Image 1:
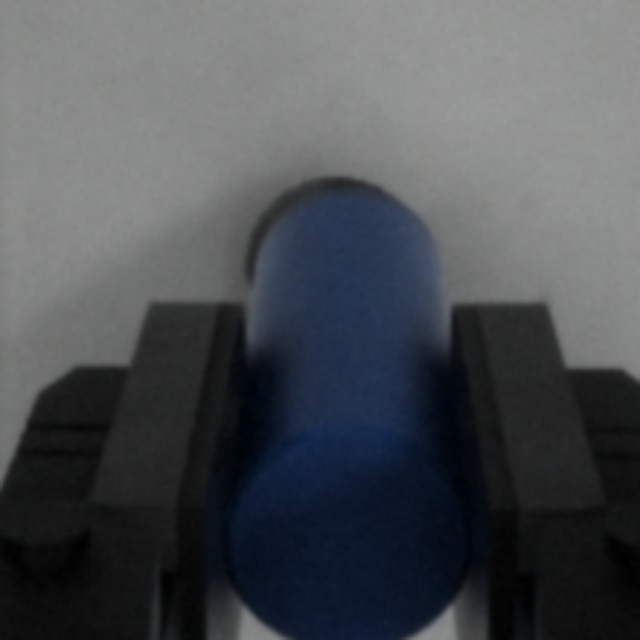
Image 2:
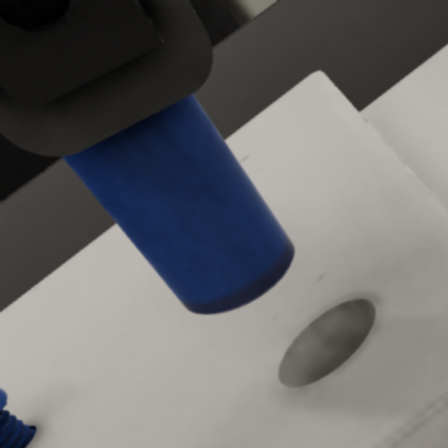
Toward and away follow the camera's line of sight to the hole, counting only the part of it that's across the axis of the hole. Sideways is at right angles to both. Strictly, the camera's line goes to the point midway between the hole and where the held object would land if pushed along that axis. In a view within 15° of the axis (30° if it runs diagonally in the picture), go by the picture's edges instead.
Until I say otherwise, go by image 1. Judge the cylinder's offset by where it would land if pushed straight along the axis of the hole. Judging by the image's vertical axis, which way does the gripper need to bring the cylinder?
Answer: Down
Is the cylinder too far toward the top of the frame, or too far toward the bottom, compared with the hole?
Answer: Too far toward the top
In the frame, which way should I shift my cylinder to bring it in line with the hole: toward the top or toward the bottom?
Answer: bottom
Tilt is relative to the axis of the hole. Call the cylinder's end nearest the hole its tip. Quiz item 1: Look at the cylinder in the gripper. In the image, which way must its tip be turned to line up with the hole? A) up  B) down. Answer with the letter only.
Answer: B
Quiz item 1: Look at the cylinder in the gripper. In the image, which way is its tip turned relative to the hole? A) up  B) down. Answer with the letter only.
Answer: A
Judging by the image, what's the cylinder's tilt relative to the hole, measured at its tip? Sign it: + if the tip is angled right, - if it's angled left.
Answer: 5°
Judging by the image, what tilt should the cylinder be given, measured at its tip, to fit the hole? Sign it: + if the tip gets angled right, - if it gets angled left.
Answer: -5°
